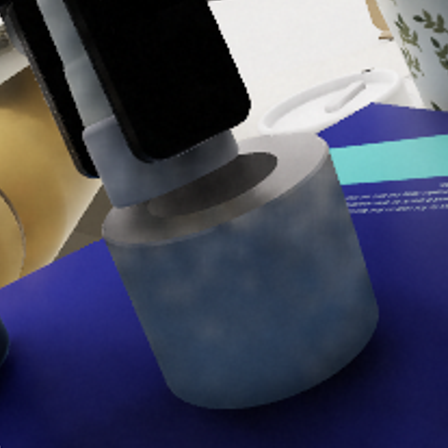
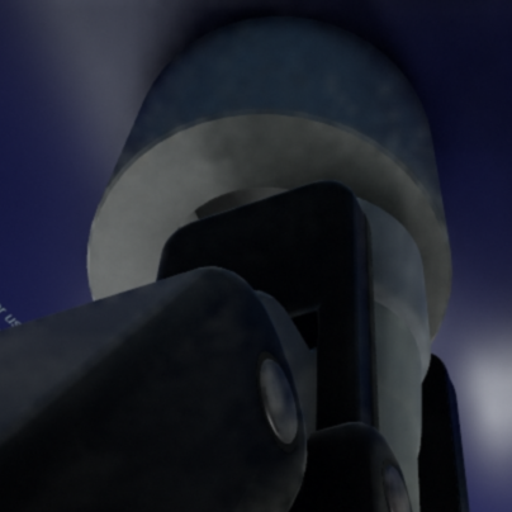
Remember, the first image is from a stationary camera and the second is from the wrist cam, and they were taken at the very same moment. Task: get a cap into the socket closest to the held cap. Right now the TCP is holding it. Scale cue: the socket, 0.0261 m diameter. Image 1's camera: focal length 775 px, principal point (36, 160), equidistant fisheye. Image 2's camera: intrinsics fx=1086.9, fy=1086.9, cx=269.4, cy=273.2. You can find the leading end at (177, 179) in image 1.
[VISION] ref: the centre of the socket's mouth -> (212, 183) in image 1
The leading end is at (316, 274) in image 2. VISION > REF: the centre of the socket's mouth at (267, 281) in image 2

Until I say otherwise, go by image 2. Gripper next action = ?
Swing the cap's back end 10° toward the viewer, pivoting on its leading end. Shift the cap 6 mm to the left and 4 mm away from the viewer. Then guide it straight in.
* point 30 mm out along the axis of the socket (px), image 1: (151, 32)
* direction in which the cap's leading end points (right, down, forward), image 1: [0.41, 0.91, 0.01]
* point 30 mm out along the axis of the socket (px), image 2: (248, 436)
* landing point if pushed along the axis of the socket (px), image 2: (316, 255)
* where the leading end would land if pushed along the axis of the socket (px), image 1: (185, 201)
